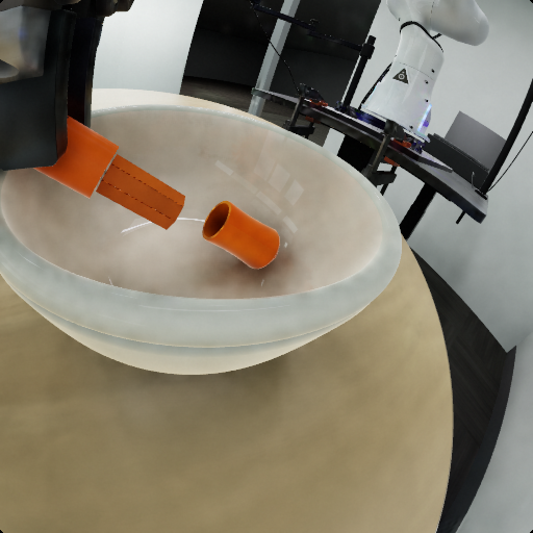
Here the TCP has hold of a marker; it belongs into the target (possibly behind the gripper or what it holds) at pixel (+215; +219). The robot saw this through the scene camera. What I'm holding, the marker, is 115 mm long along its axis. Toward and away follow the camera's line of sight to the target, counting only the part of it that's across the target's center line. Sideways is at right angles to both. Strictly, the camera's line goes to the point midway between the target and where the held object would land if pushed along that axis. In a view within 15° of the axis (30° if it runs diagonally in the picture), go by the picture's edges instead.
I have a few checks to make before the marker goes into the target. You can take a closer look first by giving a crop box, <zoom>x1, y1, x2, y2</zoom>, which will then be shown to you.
<zoom>60, 120, 290, 350</zoom>
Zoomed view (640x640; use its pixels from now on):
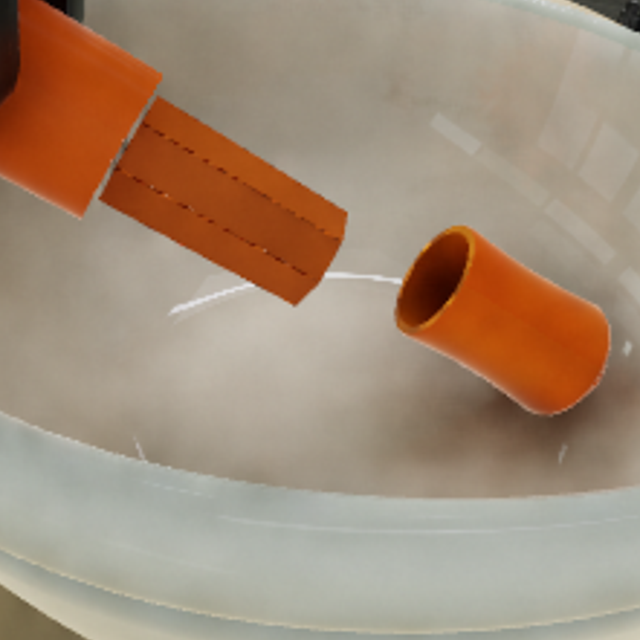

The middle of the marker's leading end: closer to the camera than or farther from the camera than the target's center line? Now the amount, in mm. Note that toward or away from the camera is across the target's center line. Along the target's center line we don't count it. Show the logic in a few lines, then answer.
Leading end at [315, 257], target at [432, 278]
Gap along the axis ≈ 18.1 mm
Pushed straight in, it lands at [429, 321]
Its miss has a component of 19.2 px closer to the camera
Scale that way ≈ 3.34 px/mm
Offset = 19.2 / 3.34 = 5.7 mm
Answer: closer, 5.7 mm

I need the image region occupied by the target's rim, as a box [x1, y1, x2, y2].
[399, 232, 468, 327]

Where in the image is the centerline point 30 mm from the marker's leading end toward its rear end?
[99, 133]

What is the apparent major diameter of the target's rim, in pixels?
107 px

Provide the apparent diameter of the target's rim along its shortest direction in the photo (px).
47 px

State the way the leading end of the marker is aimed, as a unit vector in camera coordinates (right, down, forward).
[0.65, 0.37, 0.66]

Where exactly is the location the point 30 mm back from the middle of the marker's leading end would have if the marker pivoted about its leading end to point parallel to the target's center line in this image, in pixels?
[98, 134]
